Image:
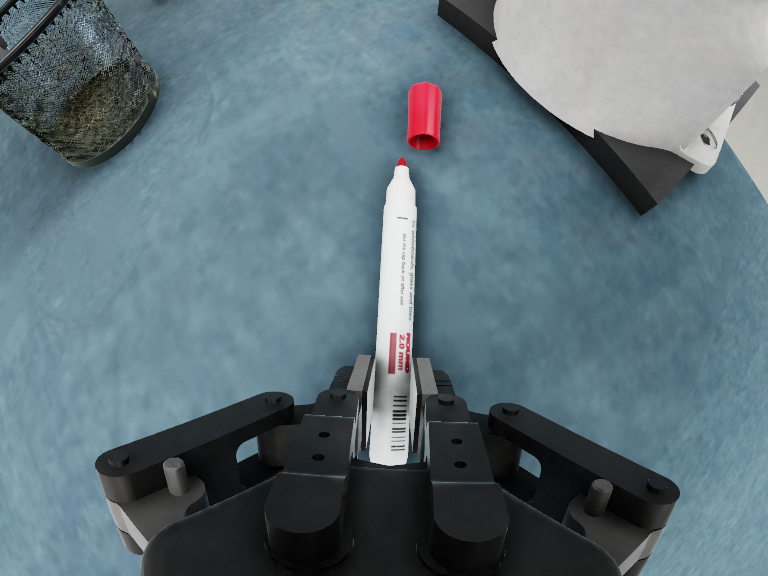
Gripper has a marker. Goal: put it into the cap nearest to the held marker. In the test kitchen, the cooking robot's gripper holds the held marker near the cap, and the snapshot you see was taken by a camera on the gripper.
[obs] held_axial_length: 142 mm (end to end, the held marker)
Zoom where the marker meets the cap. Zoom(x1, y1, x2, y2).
zoom(340, 130, 460, 250)
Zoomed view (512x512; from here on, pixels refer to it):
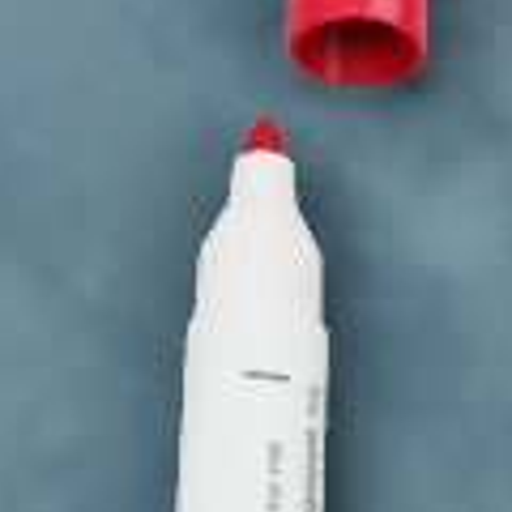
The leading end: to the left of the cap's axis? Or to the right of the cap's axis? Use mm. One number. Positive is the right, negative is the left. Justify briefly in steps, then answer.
Leading end at (265, 120), cap at (356, 52)
Gap along the axis ≈ 8.5 mm
Pushed straight in, it lands at (269, 56)
Its miss has a component of 86.0 px to the left
Scale that way ≈ 8.98 px/mm
Offset = 86.0 / 8.98 = 9.6 mm
Final answer: -9.6
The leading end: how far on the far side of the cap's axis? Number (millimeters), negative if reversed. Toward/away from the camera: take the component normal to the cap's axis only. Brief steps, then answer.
Leading end at (265, 120), cap at (356, 52)
Gap along the axis ≈ 8.5 mm
Pushed straight in, it lands at (269, 56)
Its miss has a component of 9.3 px further from the camera
Scale that way ≈ 4.8 px/mm
Offset = 9.3 / 4.8 = 1.9 mm
Final answer: 1.9
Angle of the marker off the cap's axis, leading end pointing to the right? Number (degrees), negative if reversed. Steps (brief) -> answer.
Leading end at (265, 120)
30 mm back along its center line: (256, 367)
If it were straight, that would be at (249, 368)
The difference has a component of 7.0 px to the right
At about 9.7 px/mm, that's 7.0 / 9.7 = 0.7 mm
Its rear end leans asin(0.7 / 30) = 1° that way, so its leading end points to the left
Final answer: -1
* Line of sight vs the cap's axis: 57 deg
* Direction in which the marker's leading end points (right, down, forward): [0.05, -0.97, 0.23]
